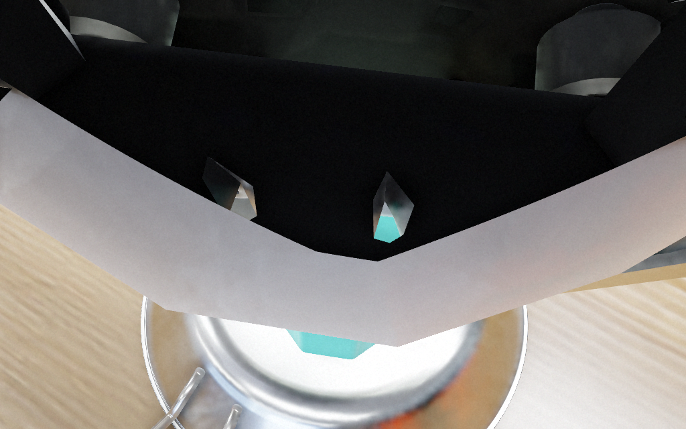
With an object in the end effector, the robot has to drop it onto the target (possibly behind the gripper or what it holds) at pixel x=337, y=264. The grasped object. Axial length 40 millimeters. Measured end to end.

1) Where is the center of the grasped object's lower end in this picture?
(338, 299)
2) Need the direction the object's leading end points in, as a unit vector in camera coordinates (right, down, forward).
[-0.04, 0.53, 0.85]
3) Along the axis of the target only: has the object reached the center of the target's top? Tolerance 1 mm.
No
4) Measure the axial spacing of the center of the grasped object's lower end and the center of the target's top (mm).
3 mm
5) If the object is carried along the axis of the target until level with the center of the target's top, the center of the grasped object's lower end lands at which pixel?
(338, 303)
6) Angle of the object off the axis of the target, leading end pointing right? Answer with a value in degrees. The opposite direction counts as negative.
-1
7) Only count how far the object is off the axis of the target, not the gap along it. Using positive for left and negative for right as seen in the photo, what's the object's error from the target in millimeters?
-1 mm
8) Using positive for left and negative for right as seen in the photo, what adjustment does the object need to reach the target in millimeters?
+1 mm
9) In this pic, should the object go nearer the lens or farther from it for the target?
Farther
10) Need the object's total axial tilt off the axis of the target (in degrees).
1°
